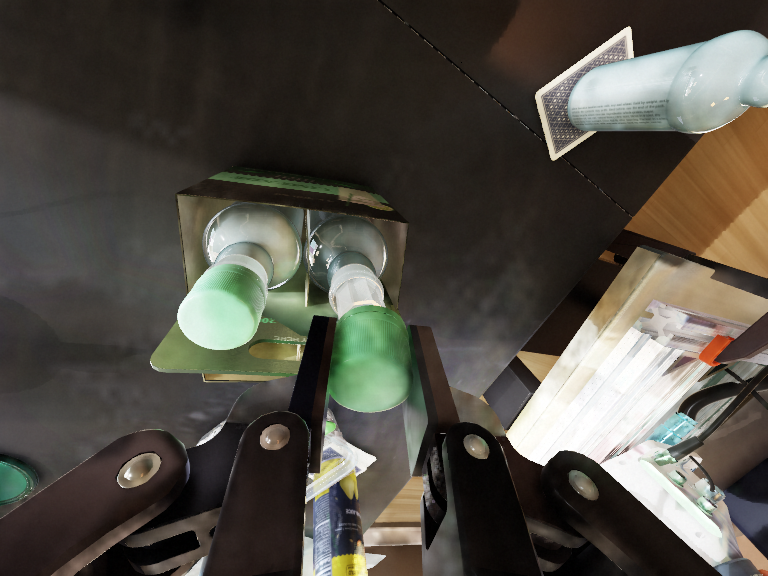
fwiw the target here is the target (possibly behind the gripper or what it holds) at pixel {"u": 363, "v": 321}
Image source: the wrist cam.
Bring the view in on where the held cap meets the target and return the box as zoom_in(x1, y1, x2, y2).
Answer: zoom_in(280, 260, 440, 420)
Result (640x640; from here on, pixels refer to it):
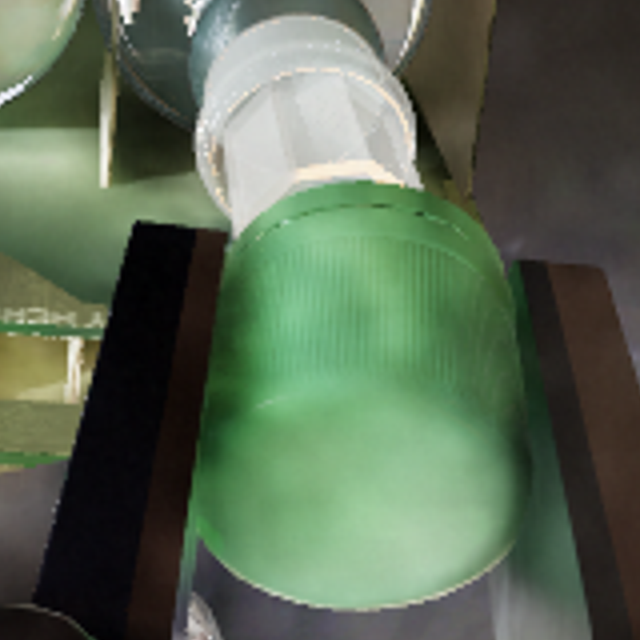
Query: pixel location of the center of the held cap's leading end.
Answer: [363, 293]
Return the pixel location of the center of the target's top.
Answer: [334, 246]
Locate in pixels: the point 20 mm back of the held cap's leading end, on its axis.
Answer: [361, 481]
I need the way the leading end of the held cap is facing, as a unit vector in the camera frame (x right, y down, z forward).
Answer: [-0.03, -0.54, 0.84]
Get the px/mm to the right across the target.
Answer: 10.1
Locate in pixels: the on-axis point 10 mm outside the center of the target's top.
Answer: [350, 308]
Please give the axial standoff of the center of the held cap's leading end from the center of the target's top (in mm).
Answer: 14.4 mm
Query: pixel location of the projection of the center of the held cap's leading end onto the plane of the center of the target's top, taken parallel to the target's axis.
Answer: [338, 205]
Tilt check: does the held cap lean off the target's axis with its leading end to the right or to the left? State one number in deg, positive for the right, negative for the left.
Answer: 11
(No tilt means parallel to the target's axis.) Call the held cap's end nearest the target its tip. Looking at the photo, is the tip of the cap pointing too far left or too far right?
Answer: It's pointing too far right.
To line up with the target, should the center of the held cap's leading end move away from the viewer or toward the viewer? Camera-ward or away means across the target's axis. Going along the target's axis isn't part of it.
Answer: Away
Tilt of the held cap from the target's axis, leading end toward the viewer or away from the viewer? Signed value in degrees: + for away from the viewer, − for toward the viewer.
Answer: -3
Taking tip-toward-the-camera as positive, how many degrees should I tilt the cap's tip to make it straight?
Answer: -3 degrees
